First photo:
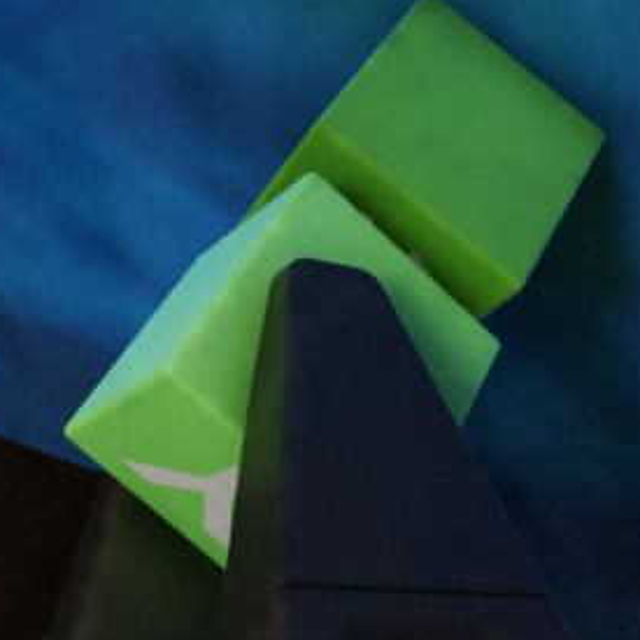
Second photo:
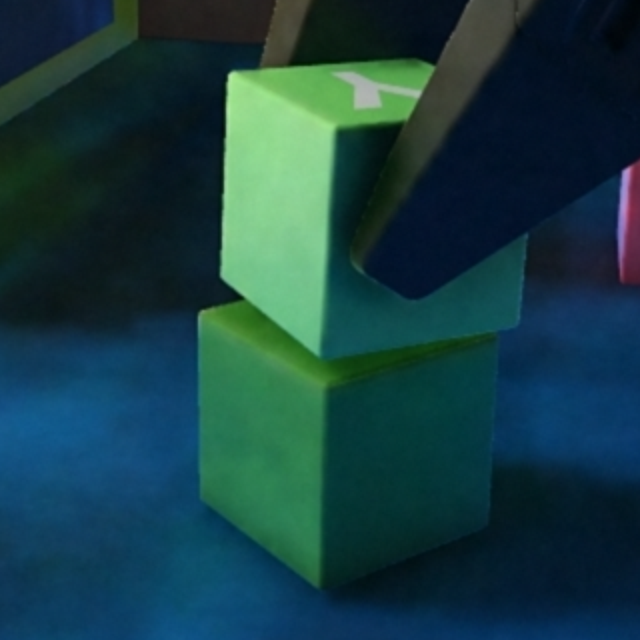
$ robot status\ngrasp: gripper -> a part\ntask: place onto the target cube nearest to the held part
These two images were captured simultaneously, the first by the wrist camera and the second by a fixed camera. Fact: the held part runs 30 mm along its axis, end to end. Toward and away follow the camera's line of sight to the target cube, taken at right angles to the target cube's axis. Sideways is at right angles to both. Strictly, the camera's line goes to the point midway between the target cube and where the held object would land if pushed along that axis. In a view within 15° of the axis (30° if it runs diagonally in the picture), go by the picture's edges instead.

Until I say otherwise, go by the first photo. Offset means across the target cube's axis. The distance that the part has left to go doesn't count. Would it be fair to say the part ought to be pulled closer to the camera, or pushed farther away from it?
pulled
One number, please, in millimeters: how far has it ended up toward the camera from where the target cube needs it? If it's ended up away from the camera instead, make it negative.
-3 mm
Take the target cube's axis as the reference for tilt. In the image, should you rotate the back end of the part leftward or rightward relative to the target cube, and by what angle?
Leftward, 2°
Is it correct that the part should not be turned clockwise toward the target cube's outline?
Yes
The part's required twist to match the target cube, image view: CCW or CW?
CCW
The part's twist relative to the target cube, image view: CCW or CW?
CW
